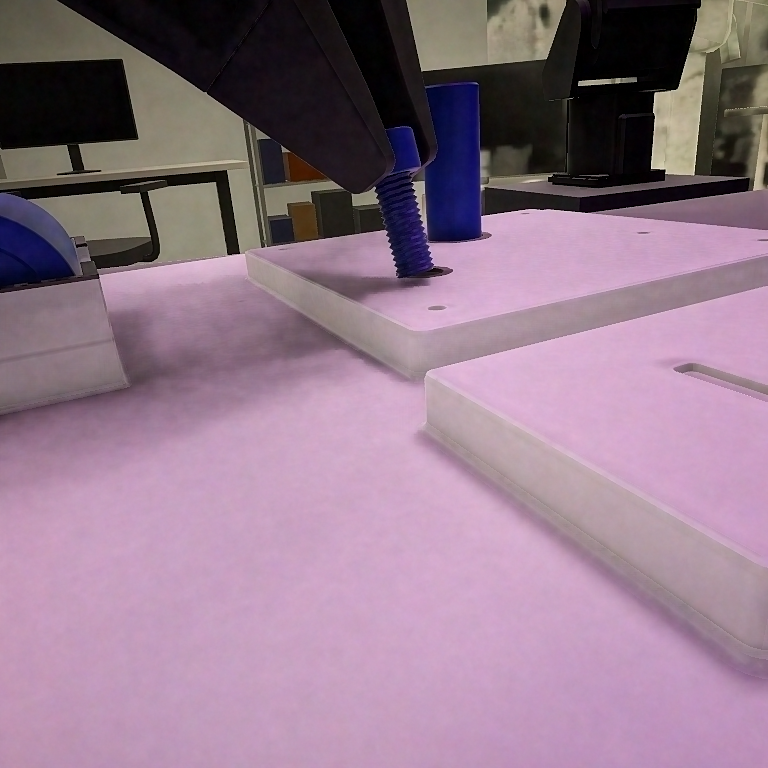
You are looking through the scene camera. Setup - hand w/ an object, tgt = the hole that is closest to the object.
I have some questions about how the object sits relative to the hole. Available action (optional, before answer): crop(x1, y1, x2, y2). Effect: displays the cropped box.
crop(310, 120, 520, 330)
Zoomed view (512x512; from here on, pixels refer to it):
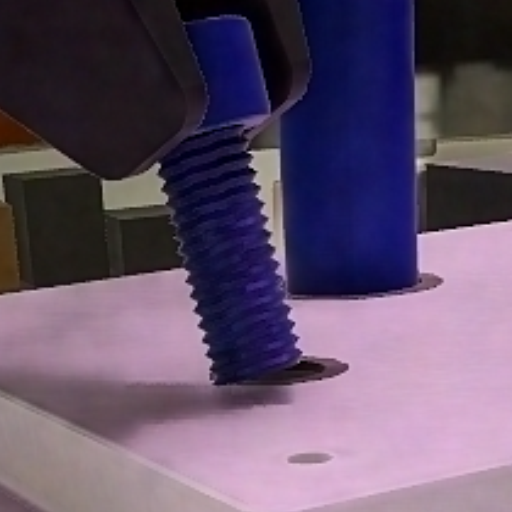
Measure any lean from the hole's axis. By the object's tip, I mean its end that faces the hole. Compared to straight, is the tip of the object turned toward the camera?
Yes
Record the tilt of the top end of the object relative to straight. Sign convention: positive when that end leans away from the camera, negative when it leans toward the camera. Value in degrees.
8°
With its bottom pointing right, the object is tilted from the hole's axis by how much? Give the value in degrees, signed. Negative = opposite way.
+11
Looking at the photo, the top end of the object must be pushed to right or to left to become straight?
right
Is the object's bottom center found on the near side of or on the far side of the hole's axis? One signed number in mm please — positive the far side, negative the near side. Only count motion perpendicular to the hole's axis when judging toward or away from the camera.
-9.8
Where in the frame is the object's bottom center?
[259, 374]
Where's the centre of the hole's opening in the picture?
[278, 370]
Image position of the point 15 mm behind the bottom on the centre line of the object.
[216, 201]
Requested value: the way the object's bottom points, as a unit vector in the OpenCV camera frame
[0.26, 0.94, 0.22]
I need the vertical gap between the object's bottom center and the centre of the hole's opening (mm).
1.8
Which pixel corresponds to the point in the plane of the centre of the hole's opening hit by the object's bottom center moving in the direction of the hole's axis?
[260, 394]
